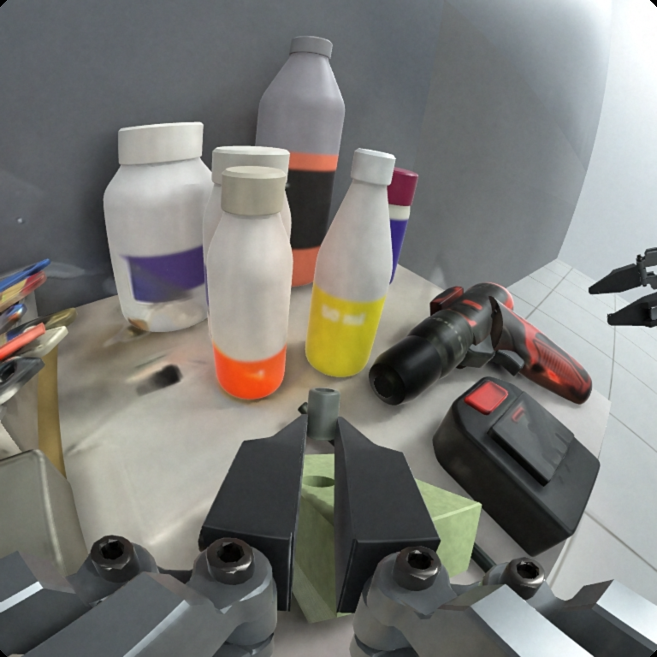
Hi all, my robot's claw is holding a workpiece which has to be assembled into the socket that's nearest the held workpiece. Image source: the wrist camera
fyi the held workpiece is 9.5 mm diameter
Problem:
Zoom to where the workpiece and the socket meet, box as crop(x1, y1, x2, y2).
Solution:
crop(220, 350, 400, 530)
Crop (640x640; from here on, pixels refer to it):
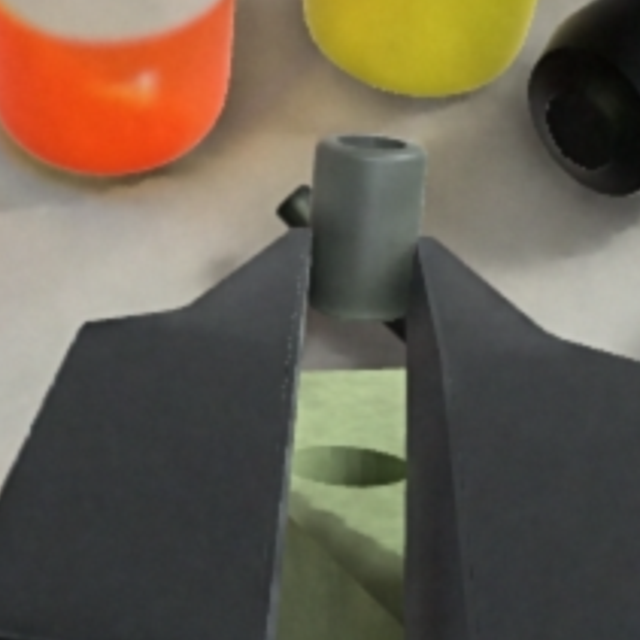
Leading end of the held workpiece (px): (357, 306)
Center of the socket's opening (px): (347, 465)
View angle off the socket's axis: 71°
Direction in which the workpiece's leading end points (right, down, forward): [-0.09, 1.00, -0.01]
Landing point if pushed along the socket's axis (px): (343, 482)
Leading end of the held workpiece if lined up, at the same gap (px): (360, 296)
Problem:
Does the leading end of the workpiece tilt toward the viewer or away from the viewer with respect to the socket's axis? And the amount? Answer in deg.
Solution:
9° away
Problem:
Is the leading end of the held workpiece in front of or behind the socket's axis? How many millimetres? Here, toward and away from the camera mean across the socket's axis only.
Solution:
5.0 mm in front
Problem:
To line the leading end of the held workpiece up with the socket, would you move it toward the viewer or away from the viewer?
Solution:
Away
